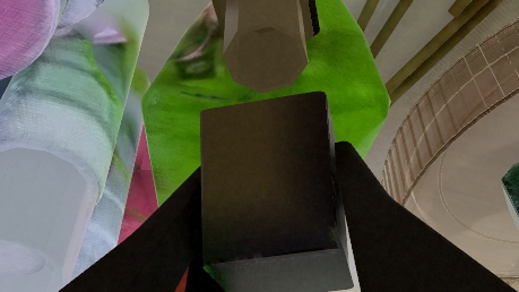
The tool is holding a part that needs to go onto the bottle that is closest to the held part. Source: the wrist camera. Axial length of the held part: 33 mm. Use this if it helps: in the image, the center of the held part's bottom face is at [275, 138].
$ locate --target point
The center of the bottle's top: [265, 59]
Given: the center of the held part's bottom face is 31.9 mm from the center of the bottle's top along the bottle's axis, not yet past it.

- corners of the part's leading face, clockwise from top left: [197, 110], [325, 89], [340, 161], [235, 177]
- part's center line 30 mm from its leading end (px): [282, 261]
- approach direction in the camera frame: [-0.04, -0.69, 0.72]
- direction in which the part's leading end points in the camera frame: [-0.06, -0.86, 0.51]
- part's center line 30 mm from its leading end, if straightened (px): [279, 243]
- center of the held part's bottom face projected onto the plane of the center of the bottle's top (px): [271, 60]
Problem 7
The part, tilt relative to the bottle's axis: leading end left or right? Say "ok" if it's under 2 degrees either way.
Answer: ok
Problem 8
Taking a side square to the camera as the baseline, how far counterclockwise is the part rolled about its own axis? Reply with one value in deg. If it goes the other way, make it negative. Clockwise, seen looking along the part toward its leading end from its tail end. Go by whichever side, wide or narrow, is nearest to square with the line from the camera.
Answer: 10
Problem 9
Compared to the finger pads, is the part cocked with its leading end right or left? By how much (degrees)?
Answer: right, 1 degree
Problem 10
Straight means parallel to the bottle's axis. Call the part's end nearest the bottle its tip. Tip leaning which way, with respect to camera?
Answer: Toward the camera.
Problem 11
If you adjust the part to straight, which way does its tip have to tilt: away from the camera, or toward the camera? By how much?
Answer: Away from the camera, 15 degrees
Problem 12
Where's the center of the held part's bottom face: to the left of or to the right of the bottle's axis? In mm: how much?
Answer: right, 1.6 mm
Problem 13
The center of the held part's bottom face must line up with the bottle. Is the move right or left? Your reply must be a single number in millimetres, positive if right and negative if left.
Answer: -1.6
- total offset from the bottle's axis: 1.6 mm
